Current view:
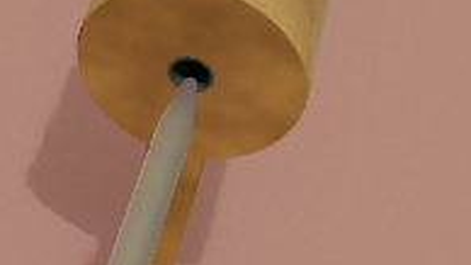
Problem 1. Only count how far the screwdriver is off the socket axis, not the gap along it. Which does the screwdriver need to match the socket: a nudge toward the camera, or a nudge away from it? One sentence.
It needs a nudge away from the camera.

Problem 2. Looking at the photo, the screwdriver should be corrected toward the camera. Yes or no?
No

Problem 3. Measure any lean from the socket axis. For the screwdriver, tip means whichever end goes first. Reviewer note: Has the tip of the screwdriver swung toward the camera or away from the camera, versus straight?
The tip has swung 2° toward the camera.

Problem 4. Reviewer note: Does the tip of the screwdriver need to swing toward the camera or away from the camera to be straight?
The tip needs to swing 2° away from the camera.

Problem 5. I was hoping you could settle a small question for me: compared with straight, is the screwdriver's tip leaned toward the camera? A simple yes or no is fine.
Yes
